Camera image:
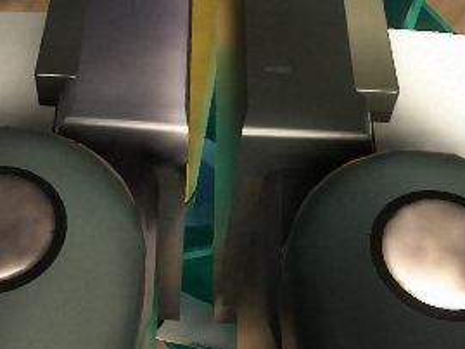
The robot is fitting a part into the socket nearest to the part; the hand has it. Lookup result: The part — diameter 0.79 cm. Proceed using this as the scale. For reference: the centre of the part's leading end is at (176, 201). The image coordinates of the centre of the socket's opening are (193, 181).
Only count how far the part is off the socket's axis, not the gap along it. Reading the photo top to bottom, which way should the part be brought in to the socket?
Toward the top

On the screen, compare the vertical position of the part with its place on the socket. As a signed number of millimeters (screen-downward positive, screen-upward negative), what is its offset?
+6 mm

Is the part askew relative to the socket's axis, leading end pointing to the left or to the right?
left

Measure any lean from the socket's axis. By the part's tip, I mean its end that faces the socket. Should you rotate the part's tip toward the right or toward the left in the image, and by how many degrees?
Toward the right, 10°

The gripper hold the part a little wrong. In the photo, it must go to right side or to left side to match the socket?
Left side

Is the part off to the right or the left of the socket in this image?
The right

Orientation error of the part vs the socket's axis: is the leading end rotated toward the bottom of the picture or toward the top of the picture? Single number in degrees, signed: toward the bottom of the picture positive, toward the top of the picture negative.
11

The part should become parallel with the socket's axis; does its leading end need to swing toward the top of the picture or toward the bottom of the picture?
up

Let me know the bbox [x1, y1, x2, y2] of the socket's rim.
[169, 157, 217, 205]

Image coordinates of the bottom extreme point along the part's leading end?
(176, 219)

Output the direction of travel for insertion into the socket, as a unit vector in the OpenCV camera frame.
[0.16, 0.16, 0.97]

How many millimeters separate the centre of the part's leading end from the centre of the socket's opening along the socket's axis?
Hard to tell when looking along the axis: roughly 46 to 73 mm. A side view would settle it.

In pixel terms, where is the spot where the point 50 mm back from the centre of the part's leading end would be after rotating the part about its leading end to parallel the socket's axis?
(130, 196)

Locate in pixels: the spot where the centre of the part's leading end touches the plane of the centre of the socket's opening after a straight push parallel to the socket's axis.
(205, 203)
